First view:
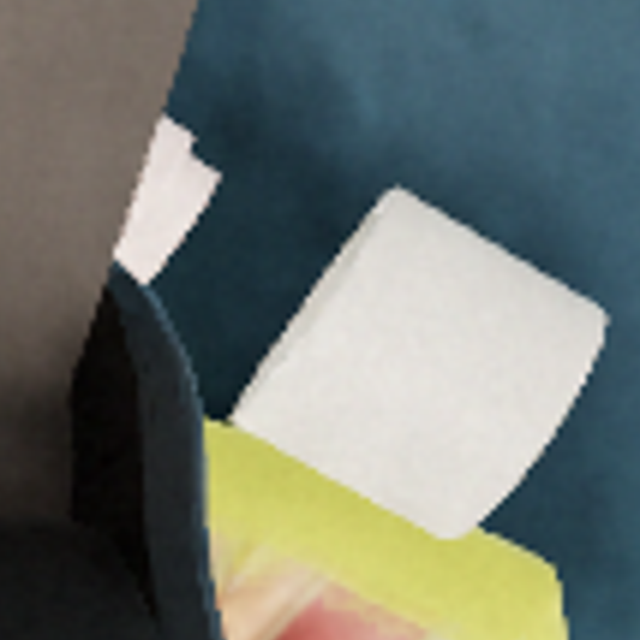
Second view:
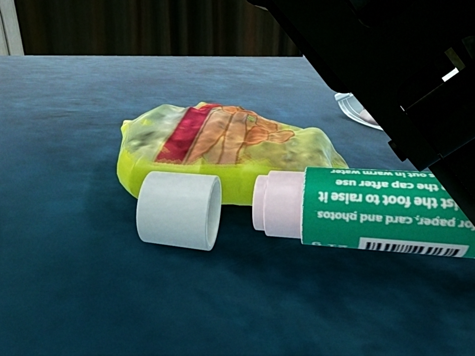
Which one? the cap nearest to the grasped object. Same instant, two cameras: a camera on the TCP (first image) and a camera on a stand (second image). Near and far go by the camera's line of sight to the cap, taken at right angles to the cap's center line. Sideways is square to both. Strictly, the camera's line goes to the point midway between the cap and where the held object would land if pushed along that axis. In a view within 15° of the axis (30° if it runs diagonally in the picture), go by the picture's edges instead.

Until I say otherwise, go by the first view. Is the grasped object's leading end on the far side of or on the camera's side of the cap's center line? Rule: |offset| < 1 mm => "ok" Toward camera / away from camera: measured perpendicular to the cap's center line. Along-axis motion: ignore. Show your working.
The first view: leading end at (157,258), cap at (314,303)
The second view: leading end at (257,202), cap at (214,213)
Let g be the gap along the axis, d the offset away from the first view's camera, and s the offset downward in the first view
s ≈ 4.0 mm
In the first view it looks 14.4 mm out along the axis: 1.0 g + 0.06 d = 14.4
In the second view it looks -5.2 mm across the axis (down is positive): 0.51 d - 0.86 s = -5.2
Solving: g = 14.6 mm, d = -3.5 mm
Answer: camera's side
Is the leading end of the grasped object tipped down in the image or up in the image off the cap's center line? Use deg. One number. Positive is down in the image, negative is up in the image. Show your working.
Leading end at (157,258)
10 mm back along its center line: (68,199)
If it were straight, that would be at (67,201)
The difference has a component of 2.1 px up in the image
At about 10.82 px/mm, that's 2.1 / 10.82 = 0.2 mm
Its back end leans asin(0.2 / 10) = 1° that way, so its leading end points down in the image
Answer: 1
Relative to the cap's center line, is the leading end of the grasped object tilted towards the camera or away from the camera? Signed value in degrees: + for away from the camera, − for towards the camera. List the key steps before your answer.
If it were straight, the grasped object would be seen about 91° from end-on
It's seen about 86° from end-on
Its back end leans 91 - 86 = 5° towards the camera, so its leading end points away from the camera
Answer: 5
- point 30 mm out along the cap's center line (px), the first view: (49,138)
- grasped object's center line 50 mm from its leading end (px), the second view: (411,211)
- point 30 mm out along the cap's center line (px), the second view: (300,222)
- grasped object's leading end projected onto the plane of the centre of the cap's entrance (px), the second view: (215,198)
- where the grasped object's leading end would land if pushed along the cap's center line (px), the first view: (290,340)
